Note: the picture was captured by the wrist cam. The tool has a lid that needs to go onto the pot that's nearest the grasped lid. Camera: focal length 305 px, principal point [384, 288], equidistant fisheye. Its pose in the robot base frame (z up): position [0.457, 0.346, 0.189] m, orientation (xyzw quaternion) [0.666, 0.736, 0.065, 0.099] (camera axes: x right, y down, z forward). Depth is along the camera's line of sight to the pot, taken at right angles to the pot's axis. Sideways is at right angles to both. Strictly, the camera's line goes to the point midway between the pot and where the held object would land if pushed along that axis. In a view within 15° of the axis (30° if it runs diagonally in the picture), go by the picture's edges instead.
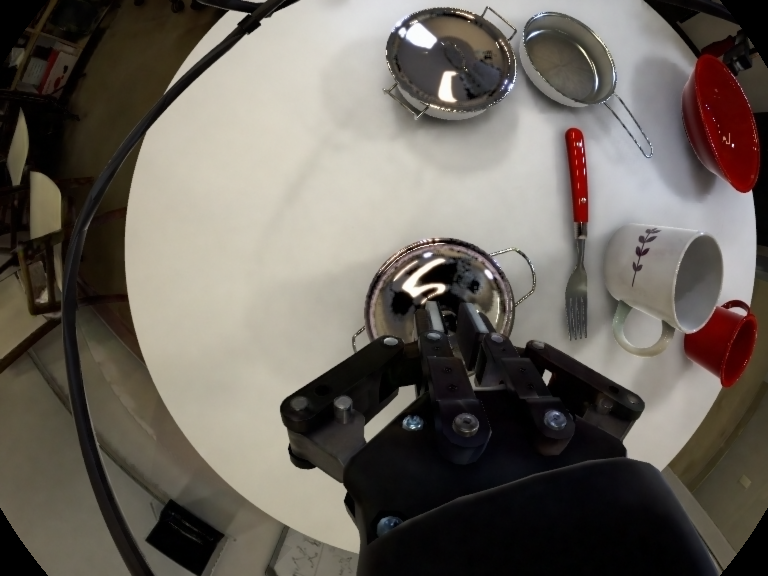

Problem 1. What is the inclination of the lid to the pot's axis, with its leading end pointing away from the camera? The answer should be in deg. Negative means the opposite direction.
-2
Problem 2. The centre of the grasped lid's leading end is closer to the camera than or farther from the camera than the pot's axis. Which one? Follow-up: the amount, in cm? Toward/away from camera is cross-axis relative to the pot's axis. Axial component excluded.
0.50 cm closer
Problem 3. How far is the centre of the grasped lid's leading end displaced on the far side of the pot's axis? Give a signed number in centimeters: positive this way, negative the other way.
-0.50
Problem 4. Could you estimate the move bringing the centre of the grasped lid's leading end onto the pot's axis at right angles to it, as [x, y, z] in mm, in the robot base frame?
[3.7, 3.6, 0.0]
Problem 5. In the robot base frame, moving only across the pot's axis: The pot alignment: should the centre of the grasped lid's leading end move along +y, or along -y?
+y
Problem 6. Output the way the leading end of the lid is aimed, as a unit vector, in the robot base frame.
[-0.01, -0.04, -1.00]
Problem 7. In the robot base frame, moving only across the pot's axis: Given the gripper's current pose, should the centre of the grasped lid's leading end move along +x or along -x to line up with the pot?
+x
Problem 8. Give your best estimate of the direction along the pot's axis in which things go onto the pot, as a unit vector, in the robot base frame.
[0.00, 0.00, -1.00]
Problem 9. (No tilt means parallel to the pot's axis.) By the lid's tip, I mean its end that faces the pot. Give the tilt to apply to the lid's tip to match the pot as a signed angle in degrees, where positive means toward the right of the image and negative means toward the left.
+2°
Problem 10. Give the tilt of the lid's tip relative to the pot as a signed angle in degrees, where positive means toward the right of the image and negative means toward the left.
-2°
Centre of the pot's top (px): [444, 318]
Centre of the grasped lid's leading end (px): [440, 314]
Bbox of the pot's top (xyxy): [370, 244, 515, 383]
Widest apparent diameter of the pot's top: 148 px
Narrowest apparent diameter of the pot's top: 137 px
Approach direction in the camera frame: [0.06, -0.23, 0.97]
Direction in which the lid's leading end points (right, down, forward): [0.02, -0.24, 0.97]
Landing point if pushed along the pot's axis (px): [439, 312]
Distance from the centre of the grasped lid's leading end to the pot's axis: 0.52 cm
